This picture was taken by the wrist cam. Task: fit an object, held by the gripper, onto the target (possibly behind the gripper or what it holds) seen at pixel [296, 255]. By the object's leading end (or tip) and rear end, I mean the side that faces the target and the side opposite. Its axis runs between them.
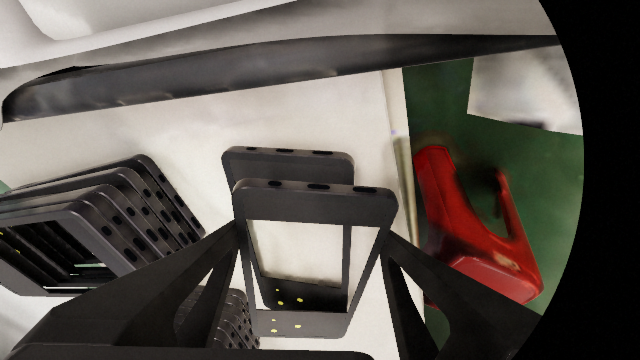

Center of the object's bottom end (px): [305, 278]
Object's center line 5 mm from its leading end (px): [305, 285]
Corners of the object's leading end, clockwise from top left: [232, 175], [400, 187], [342, 330], [254, 328]
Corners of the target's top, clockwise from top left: [216, 149], [356, 157], [346, 323], [264, 308]
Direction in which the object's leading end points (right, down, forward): [-0.01, -0.62, 0.78]
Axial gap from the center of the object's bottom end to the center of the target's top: 15.6 mm
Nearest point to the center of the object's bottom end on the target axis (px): [290, 275]
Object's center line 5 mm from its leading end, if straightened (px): [304, 285]
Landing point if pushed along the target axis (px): [311, 259]

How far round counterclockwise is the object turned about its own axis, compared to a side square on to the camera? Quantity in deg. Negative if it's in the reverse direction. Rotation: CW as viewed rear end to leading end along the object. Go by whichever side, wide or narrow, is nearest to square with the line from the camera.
-3

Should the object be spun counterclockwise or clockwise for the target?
Counterclockwise

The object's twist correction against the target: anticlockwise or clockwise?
The twist correction is anticlockwise.

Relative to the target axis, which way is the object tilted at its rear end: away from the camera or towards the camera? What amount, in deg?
1 degree away

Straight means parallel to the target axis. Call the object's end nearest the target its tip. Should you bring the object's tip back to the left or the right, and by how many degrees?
The right, 12°
